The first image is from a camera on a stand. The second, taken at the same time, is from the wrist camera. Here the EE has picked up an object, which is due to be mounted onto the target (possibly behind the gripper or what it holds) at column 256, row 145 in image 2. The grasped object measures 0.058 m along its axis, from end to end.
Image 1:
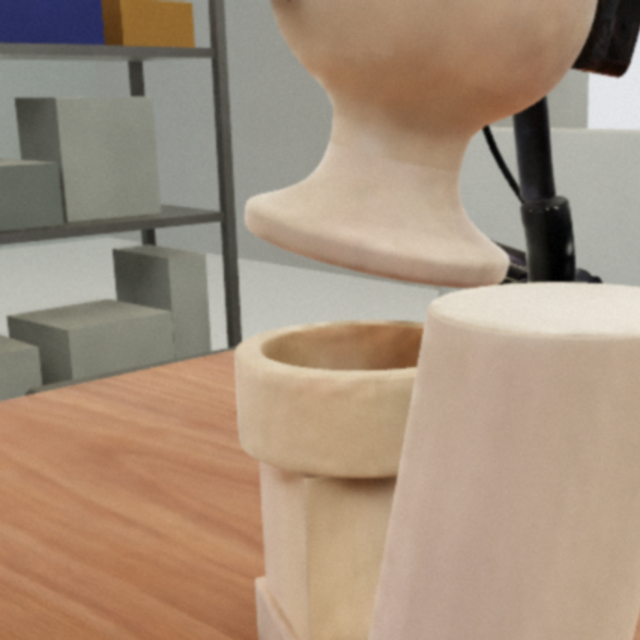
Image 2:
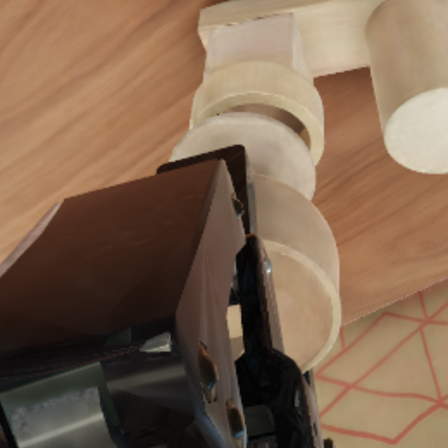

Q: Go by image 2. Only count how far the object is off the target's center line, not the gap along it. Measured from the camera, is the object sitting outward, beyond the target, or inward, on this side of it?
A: Inward
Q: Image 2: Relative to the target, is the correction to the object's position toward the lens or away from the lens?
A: Away from the lens
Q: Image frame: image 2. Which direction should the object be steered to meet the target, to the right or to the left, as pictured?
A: It should be steered to the right.
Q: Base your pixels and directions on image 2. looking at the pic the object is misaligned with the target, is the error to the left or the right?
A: to the left
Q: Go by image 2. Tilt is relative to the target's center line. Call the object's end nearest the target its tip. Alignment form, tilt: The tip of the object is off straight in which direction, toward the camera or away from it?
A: The tip is off straight by 13° away from the camera.
